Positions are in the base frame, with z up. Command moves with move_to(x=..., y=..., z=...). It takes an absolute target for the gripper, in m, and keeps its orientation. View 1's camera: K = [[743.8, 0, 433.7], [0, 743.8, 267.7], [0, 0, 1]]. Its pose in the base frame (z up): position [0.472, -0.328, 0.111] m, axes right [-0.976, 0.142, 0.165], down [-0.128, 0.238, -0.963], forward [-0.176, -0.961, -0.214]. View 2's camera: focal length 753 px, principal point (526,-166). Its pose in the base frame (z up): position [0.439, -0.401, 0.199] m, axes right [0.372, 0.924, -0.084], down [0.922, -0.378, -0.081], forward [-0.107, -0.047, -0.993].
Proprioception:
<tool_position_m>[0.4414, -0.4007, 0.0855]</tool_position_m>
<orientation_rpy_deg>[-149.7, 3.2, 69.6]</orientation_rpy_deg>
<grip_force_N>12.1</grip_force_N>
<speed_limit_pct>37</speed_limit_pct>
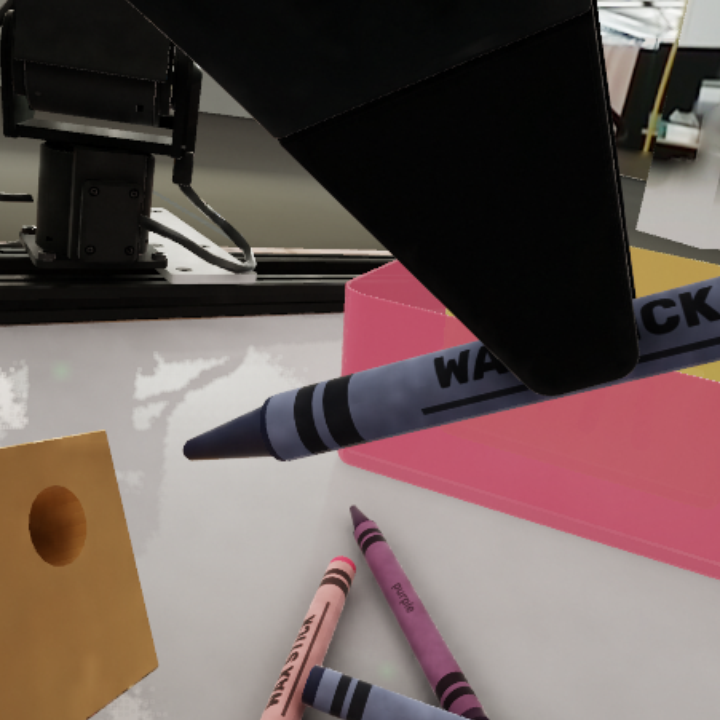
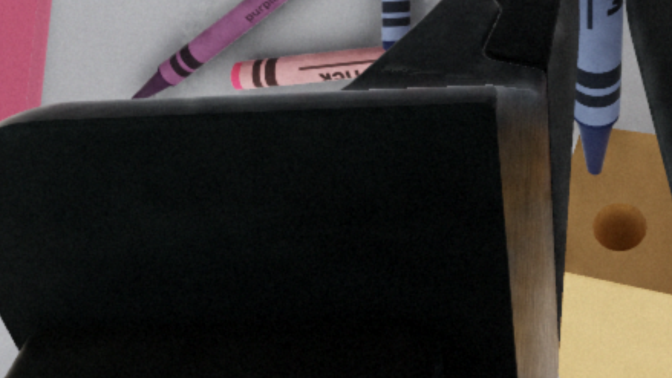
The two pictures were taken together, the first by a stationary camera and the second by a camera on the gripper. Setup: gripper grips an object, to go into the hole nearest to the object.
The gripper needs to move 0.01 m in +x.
move_to(x=0.4514, y=-0.4007, z=0.0855)

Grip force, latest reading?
12.1 N

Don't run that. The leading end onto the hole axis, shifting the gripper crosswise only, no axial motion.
move_to(x=0.4404, y=-0.3976, z=0.0825)
